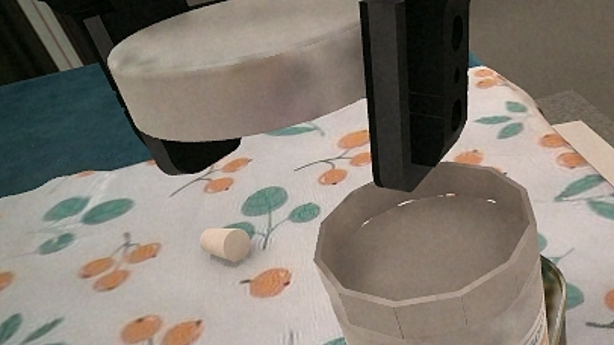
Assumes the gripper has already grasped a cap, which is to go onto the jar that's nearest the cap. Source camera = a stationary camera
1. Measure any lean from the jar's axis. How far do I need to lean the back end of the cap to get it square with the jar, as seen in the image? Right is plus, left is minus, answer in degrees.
-2°

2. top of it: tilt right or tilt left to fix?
left

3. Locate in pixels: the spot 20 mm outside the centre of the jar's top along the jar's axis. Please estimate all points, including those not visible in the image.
[404, 144]

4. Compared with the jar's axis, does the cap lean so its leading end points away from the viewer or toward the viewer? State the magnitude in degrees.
Toward, 3°

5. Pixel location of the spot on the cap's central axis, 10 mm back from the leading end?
[257, 34]

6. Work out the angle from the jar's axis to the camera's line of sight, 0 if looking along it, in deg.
53°

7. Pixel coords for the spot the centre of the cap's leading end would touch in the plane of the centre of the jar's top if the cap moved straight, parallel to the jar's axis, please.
[316, 197]

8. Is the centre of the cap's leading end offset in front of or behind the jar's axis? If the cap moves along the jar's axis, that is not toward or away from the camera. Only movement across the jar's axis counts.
Behind

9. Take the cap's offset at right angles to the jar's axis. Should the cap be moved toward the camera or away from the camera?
toward the camera

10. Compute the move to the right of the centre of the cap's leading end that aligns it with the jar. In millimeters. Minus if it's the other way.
21.3
